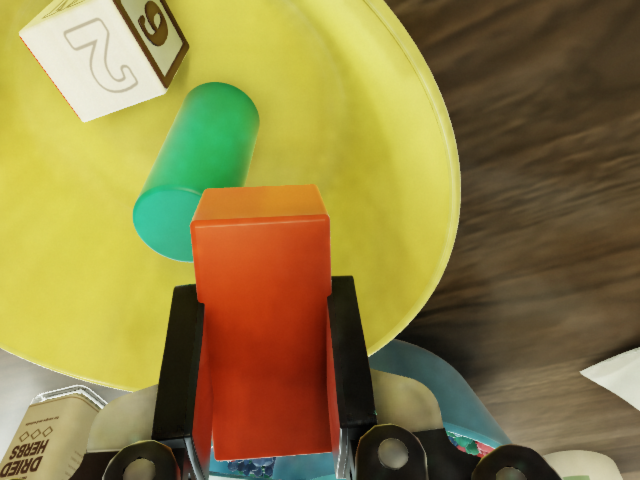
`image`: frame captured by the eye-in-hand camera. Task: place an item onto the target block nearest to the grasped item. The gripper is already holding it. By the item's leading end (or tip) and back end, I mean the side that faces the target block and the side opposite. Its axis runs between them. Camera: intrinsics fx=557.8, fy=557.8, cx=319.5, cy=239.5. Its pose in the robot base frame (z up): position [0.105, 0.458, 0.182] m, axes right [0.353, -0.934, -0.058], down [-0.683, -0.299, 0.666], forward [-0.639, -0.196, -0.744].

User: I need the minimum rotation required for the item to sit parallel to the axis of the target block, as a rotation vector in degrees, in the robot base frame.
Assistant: [0, -25, 0]
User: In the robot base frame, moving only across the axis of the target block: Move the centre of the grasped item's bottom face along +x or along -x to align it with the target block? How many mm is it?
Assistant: 0 mm
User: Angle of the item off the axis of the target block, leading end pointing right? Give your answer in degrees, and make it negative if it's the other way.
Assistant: -1
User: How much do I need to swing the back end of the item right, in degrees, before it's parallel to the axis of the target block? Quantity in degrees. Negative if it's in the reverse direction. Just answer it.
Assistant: -1
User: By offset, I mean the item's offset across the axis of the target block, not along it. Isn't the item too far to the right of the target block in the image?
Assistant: Yes
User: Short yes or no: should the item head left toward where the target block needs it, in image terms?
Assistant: Yes
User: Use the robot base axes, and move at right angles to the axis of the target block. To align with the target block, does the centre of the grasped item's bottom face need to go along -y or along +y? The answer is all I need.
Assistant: +y
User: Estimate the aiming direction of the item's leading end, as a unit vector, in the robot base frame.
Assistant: [-0.41, -0.01, -0.91]
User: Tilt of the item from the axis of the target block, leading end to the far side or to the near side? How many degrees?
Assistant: Far side, 24 degrees
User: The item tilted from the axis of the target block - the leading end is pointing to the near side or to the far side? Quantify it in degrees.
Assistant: Far side, 24 degrees
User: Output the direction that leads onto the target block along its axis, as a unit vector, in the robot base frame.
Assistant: [0.00, 0.00, -1.00]
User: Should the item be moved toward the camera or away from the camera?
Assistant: toward the camera
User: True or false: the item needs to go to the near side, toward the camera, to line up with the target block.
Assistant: True
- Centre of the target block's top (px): [181, 227]
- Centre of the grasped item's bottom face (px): [267, 293]
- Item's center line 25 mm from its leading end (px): [267, 338]
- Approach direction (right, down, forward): [0.06, -0.67, 0.74]
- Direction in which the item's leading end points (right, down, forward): [-0.09, -0.32, 0.94]
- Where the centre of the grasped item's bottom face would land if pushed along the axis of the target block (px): [273, 255]
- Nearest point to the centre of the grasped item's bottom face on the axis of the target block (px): [168, 264]
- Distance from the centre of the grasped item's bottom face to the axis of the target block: 27 mm
